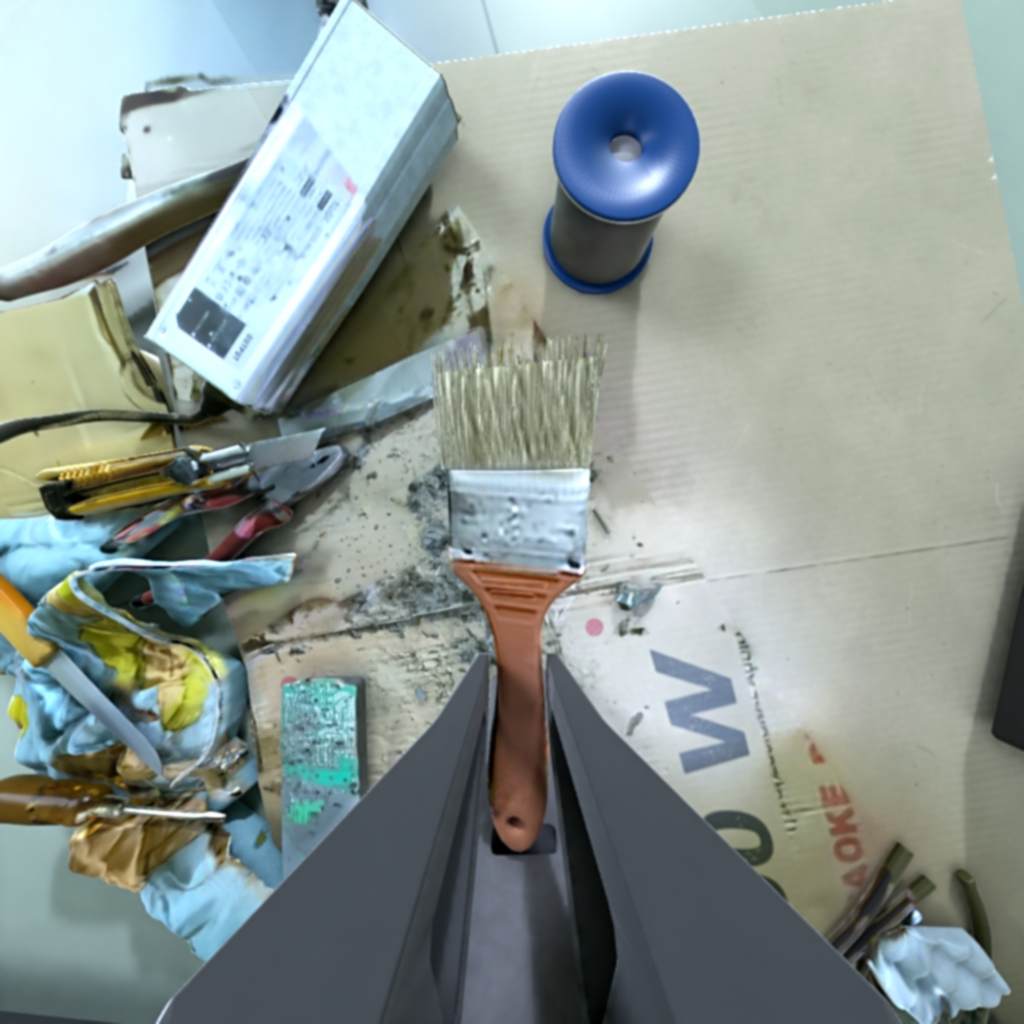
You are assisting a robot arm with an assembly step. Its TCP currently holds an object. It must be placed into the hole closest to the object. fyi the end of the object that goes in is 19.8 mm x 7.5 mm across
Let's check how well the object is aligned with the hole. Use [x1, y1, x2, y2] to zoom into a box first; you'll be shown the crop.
[280, 530, 660, 910]
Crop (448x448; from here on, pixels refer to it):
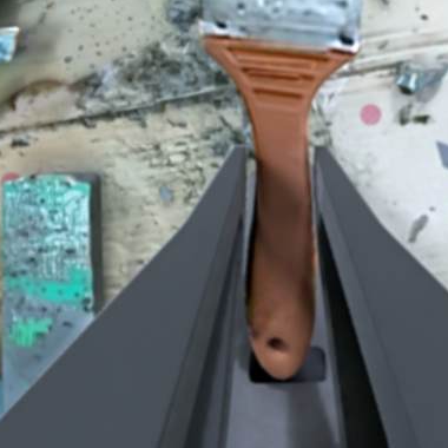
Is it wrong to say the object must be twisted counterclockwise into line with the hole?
No
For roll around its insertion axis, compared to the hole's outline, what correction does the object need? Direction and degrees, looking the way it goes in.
Counterclockwise 12.6°
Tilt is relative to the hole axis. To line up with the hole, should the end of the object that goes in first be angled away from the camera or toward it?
toward
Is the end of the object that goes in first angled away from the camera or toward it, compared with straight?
away
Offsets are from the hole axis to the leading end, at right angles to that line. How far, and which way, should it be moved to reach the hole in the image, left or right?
2.0 mm right
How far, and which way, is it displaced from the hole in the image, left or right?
2.0 mm left
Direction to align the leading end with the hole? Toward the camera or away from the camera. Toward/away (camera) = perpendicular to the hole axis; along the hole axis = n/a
Away
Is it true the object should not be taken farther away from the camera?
No
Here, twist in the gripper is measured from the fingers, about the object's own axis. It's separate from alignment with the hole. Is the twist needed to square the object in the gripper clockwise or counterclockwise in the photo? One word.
counterclockwise
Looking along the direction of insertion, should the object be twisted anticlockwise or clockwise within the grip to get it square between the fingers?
anticlockwise
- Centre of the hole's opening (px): (287, 364)
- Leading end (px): (280, 366)
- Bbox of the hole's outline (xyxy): [248, 345, 327, 383]
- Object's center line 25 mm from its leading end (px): (280, 293)
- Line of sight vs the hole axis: 44.5 deg
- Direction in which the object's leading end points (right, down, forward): [0.01, 0.98, 0.17]
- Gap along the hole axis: 4.5 mm
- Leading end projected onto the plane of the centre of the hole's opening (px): (281, 382)
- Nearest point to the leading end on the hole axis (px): (287, 349)
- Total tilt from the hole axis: 9.6 deg
